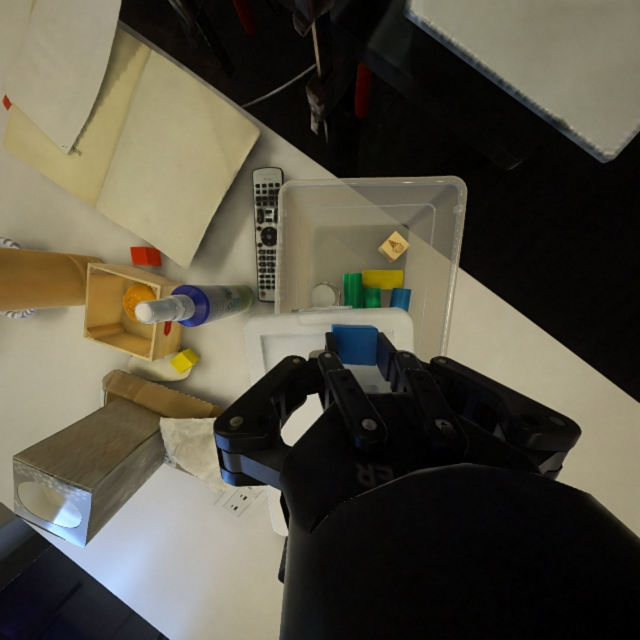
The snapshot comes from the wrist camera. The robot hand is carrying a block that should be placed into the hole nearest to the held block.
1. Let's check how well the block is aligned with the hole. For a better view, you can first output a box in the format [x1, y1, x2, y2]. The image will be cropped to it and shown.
[280, 320, 390, 430]
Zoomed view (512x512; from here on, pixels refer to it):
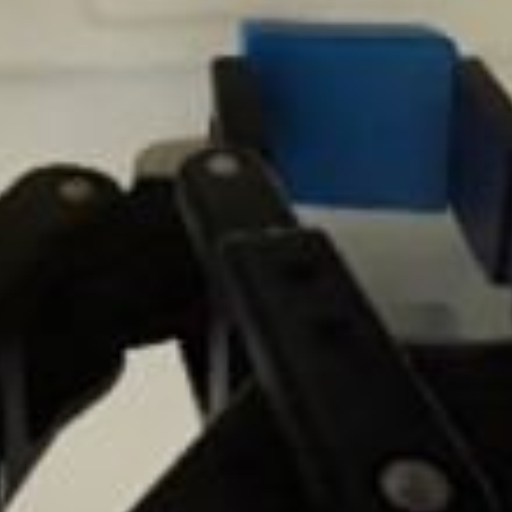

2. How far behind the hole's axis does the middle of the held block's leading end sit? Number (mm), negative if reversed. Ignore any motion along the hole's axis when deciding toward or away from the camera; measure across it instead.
5.1

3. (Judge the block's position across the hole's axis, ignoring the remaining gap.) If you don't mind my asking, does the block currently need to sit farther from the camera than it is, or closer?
closer

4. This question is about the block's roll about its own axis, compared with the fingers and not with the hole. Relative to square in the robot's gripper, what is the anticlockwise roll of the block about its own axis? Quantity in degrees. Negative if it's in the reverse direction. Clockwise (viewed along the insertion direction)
-7

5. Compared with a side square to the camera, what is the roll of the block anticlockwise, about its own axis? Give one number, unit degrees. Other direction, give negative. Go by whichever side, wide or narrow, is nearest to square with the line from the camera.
4

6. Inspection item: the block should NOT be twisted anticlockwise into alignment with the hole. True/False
False

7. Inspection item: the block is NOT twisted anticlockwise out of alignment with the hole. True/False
True

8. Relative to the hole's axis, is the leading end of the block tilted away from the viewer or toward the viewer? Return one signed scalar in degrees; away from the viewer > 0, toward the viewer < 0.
-2

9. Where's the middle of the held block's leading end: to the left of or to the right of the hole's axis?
left
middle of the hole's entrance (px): [367, 327]
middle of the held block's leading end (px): [334, 194]
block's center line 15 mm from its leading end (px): [338, 111]
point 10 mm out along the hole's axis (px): [370, 273]
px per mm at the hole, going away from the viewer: 2.8
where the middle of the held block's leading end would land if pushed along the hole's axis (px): [329, 309]
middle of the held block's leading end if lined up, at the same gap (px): [373, 208]
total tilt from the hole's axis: 2°
